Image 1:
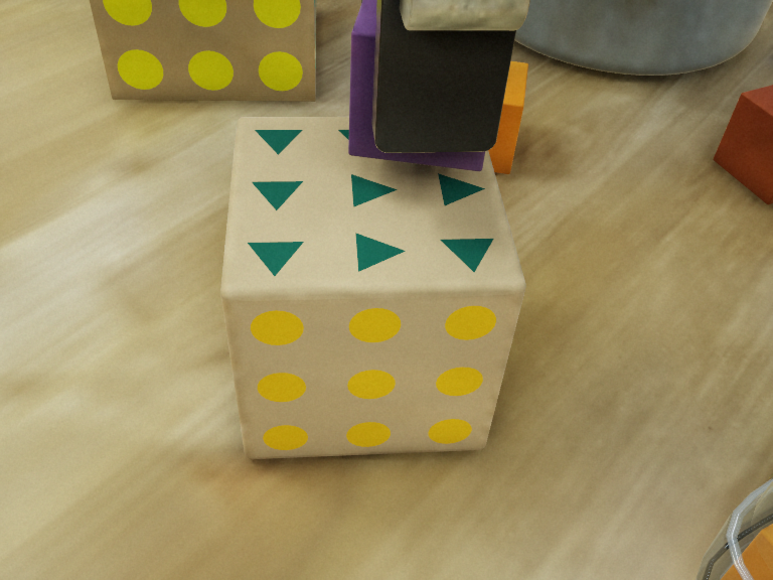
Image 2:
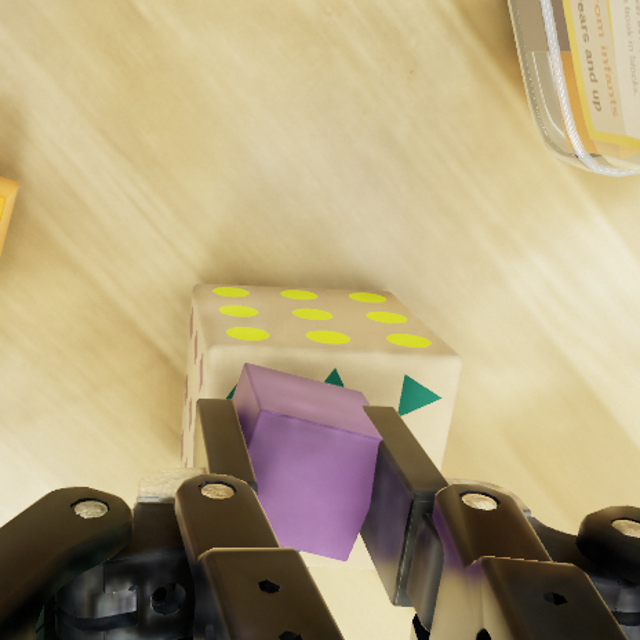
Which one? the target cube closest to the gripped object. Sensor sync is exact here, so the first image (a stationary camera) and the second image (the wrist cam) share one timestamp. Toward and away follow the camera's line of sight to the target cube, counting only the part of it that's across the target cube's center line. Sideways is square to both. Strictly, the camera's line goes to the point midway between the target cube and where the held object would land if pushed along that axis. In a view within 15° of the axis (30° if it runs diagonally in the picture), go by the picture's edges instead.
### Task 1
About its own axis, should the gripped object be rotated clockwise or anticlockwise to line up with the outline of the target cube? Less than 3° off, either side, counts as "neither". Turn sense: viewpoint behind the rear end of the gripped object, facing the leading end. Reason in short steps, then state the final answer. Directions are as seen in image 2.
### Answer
Across its leading end, its midline runs from (225, 417) to (341, 446)
Matched to the target cube, that would run from (222, 428) to (344, 434)
So it's rolled about 12° clockwise
=> anticlockwise

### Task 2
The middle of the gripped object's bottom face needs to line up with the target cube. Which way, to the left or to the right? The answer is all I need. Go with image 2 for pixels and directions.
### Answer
right

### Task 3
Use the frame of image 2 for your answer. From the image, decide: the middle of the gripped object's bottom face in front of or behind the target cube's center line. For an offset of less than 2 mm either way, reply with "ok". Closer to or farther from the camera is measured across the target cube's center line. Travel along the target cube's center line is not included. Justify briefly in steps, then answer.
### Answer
Image 2: leading end at (283, 431), target cube at (320, 466)
Image 1: leading end at (421, 127), target cube at (367, 190)
Let g be the gap along the axis, d the offset away from image 2's camera, and s the offset to the right in image 2
s ≈ -4.3 mm
In image 2 it looks -9.5 mm out along the axis: 0.49 g + 0.87 d + 0.02 s = -9.5
In image 1 it looks 12.9 mm out along the axis: 0.78 g - 0.33 d - 0.53 s = 12.9
Solving: g = 7.3 mm, d = -14.9 mm
=> in front

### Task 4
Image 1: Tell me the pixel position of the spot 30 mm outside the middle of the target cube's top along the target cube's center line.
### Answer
(373, 50)

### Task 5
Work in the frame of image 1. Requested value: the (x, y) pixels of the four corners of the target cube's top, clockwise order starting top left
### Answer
(236, 113), (479, 112), (528, 284), (219, 291)

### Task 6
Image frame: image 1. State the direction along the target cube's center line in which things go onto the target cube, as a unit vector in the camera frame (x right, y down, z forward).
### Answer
[-0.05, 0.69, 0.72]

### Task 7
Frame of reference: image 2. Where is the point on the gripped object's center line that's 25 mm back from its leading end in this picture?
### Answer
(305, 488)

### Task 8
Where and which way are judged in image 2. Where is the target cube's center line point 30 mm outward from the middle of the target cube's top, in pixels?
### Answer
(353, 539)

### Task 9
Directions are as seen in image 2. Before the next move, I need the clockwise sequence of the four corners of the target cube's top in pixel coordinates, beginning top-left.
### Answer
(209, 347), (466, 358), (420, 574), (190, 563)

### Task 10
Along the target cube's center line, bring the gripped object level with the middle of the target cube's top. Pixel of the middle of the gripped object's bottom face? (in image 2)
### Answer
(278, 418)

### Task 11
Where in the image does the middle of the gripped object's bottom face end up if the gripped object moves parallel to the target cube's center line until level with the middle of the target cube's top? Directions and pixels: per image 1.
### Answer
(418, 156)
